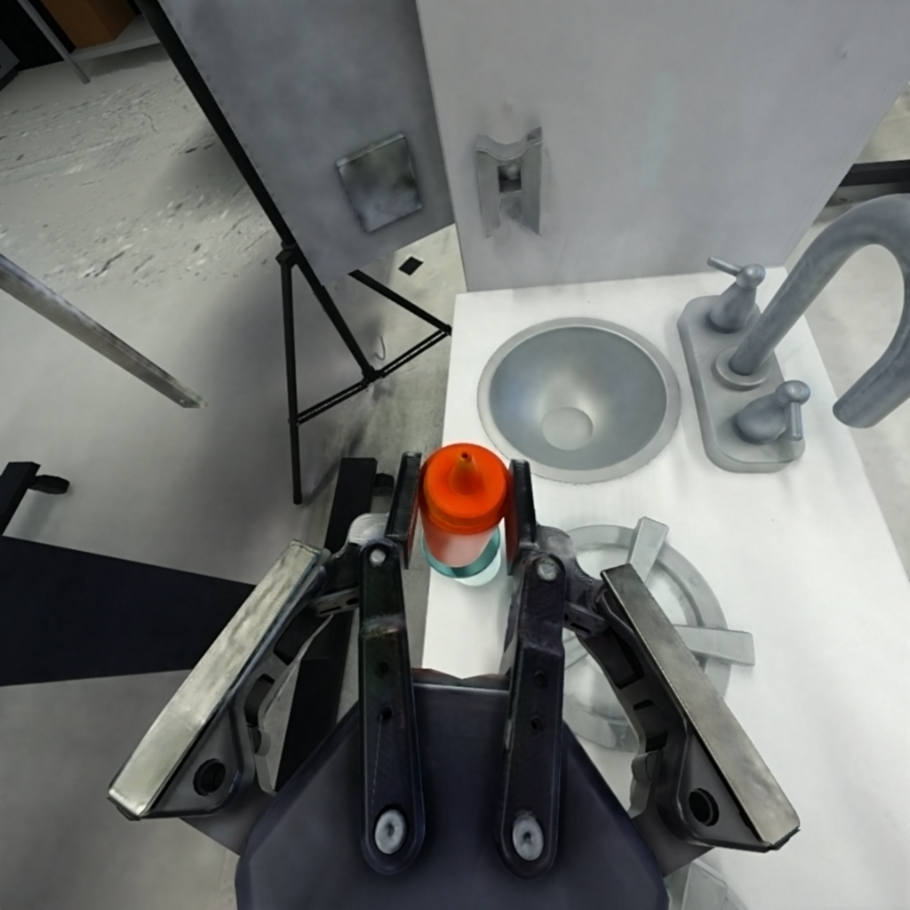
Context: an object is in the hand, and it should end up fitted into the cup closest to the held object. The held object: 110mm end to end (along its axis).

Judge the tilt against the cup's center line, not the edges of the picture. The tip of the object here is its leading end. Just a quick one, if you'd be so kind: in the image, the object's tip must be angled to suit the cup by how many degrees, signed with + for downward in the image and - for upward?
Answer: +2°

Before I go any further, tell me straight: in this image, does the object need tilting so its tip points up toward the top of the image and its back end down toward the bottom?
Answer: No

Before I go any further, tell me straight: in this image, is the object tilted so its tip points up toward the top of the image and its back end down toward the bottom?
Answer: Yes

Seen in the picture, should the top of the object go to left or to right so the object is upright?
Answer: left

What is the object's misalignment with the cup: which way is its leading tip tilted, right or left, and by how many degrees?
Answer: Left, 12 degrees

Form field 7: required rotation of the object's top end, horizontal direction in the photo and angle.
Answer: Left, 12°

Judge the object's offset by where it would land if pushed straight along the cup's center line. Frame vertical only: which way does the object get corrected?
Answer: Toward the top

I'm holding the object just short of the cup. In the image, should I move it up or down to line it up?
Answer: up
